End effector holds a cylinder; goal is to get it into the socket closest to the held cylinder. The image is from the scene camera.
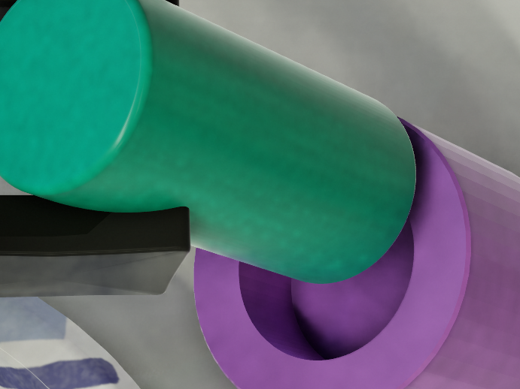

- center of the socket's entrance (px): (323, 260)
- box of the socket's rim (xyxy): [238, 161, 413, 359]
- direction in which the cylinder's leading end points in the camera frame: [0.61, 0.18, 0.77]
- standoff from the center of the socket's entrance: 4 mm
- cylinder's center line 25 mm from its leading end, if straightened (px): (241, 151)
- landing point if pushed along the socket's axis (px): (347, 194)

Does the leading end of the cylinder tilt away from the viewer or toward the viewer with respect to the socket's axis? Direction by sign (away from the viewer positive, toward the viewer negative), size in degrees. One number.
-3.8

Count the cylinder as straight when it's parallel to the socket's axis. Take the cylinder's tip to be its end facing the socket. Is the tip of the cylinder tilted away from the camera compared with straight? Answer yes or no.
no
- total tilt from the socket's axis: 3.8 degrees
